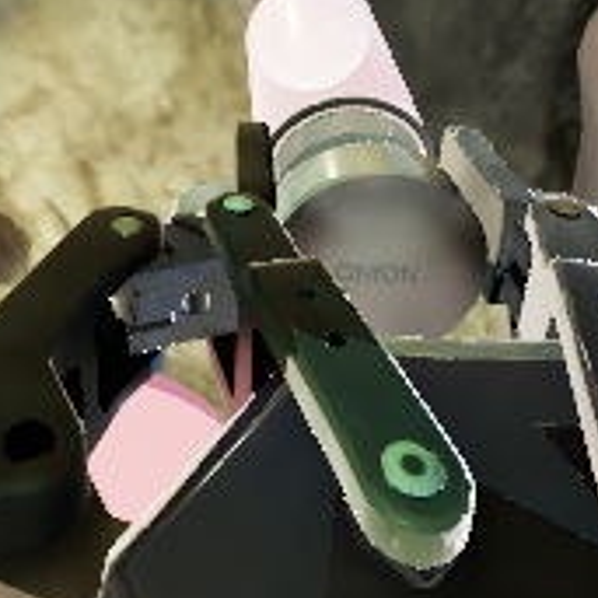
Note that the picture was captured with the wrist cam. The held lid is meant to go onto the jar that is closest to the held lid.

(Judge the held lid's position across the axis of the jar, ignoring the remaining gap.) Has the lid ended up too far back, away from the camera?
No

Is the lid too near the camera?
Yes

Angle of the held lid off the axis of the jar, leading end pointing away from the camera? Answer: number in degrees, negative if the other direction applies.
+9.2

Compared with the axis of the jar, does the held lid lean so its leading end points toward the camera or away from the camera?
Away

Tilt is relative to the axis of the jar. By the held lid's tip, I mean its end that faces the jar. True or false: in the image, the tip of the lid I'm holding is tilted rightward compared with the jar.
False

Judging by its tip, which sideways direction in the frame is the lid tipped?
Left
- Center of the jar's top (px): [353, 198]
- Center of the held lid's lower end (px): [363, 236]
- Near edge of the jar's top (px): [336, 134]
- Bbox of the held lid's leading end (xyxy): [259, 141, 468, 322]
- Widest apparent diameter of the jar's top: 161 px
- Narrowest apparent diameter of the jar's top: 124 px
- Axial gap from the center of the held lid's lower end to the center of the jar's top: 18.6 mm
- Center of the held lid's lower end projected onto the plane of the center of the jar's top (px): [348, 181]
